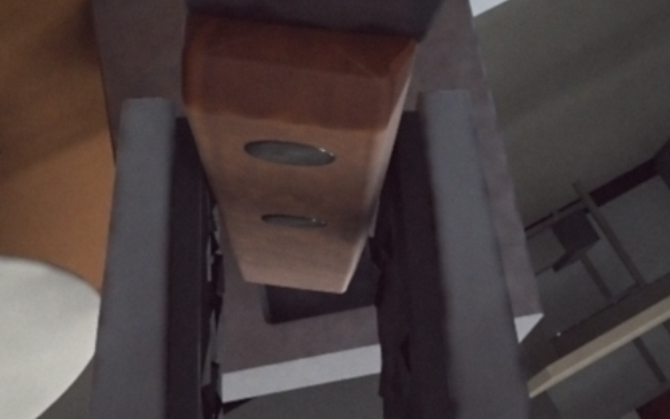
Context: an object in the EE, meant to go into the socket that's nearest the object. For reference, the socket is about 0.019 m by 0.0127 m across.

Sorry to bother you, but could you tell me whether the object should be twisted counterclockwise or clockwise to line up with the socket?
Counterclockwise
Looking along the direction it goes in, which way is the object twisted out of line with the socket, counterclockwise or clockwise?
It's twisted 18° clockwise out of line.
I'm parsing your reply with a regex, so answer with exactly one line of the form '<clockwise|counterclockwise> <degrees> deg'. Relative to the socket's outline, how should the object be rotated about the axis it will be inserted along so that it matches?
counterclockwise 18 deg
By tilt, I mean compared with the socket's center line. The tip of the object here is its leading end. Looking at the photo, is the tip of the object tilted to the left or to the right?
To the left.
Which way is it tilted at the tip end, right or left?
left
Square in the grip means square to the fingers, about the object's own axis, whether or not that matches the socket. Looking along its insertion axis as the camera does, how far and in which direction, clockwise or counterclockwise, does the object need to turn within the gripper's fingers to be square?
It needs to turn 9° counterclockwise in the fingers.
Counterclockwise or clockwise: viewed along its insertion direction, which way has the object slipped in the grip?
It has slipped clockwise in the grip.
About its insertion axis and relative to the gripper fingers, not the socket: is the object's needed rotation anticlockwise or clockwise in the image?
anticlockwise
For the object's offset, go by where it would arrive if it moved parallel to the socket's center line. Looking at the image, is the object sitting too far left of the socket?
Yes
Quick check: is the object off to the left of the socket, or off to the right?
It's off to the left.
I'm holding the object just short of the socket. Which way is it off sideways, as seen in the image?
Left.
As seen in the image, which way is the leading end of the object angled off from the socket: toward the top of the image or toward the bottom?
top
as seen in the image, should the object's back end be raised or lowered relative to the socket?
it should be raised.
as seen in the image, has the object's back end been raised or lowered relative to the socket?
it's been lowered.
